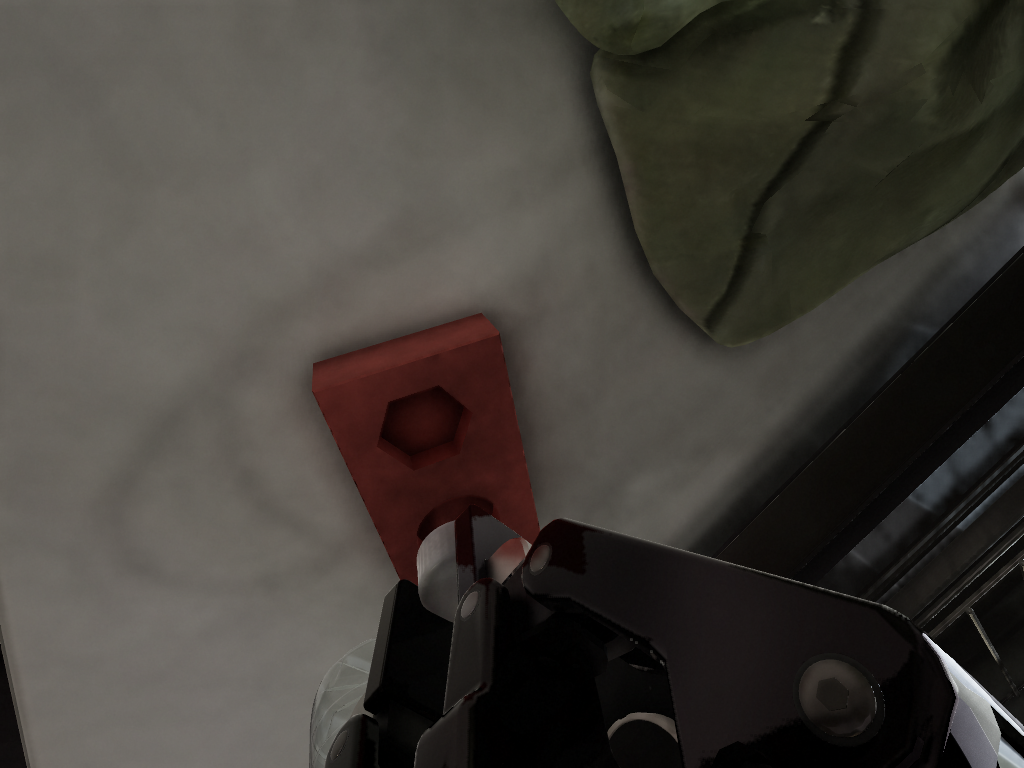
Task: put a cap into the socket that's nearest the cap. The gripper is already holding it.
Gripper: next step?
Swing the cap's rear end 6.7° right and 7.3° to the far side, pivoting on its leading end. Shift the cap 0.2 cm right and 0.5 cm to the far side. Then slide it straight in.
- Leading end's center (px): (462, 556)
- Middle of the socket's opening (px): (459, 530)
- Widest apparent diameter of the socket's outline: 88 px
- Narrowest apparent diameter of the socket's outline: 62 px
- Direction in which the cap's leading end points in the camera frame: [-0.20, -0.36, 0.91]
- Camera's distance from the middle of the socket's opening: 16.5 cm
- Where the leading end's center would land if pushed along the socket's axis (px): (450, 521)
